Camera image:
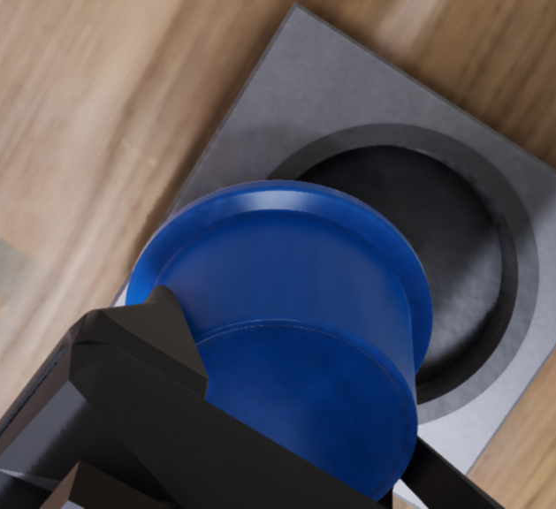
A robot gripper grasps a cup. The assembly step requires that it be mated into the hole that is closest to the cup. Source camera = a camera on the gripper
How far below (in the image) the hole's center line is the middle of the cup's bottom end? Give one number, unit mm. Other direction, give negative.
5.2
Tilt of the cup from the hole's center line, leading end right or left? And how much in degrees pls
Right, 1 degree
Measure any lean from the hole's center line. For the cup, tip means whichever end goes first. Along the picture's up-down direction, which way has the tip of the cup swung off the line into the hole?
Upward
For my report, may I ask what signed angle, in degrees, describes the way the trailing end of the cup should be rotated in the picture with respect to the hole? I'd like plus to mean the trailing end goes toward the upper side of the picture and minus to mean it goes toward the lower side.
+22°
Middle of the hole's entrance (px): (383, 280)
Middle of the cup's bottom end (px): (278, 317)
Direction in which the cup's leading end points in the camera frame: [0.03, -0.49, 0.87]
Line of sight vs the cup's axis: 34 degrees
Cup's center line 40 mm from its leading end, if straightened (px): (280, 356)
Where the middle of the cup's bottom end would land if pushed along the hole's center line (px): (276, 297)
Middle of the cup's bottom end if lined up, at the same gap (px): (400, 298)
